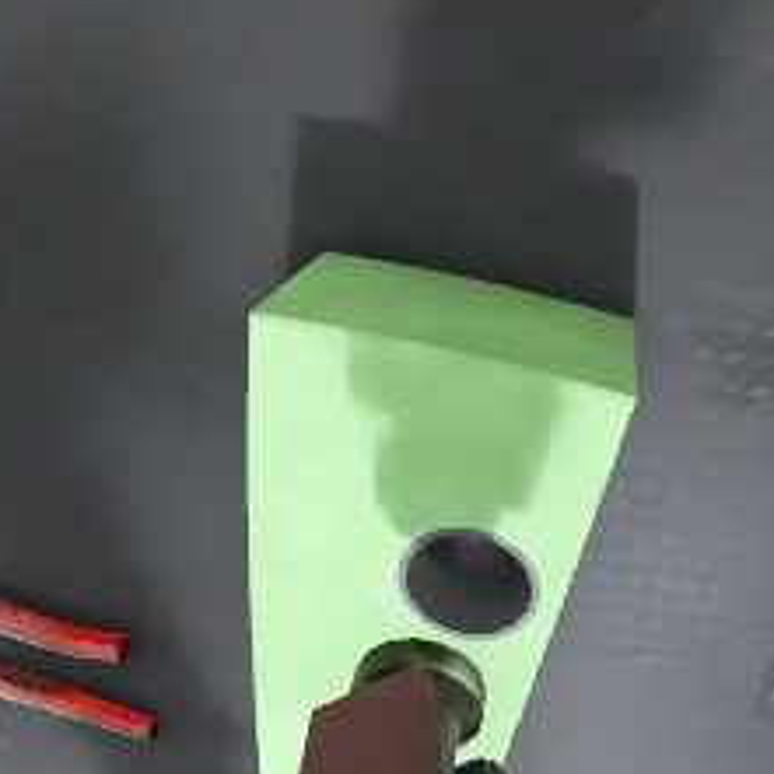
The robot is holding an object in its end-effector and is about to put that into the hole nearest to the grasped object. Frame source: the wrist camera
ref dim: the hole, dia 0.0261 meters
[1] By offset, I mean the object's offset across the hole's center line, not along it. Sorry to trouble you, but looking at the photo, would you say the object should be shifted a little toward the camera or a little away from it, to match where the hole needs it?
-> toward
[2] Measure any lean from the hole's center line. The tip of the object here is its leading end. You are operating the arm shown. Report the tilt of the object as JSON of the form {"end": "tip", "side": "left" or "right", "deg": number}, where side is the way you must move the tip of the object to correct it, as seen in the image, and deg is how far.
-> {"end": "tip", "side": "right", "deg": 5}
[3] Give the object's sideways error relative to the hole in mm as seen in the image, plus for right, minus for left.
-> -4 mm
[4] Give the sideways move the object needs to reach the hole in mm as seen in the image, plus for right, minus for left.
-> +4 mm
